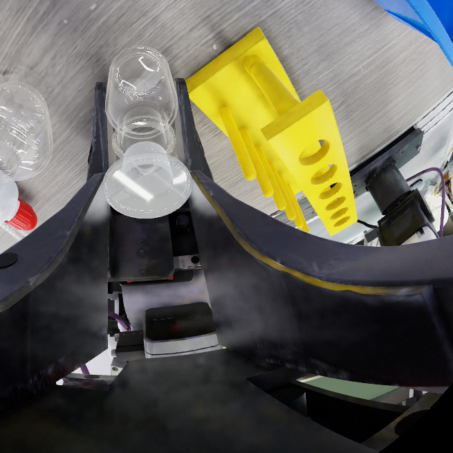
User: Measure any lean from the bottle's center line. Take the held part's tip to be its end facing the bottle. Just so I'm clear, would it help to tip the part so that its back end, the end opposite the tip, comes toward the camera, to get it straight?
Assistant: No
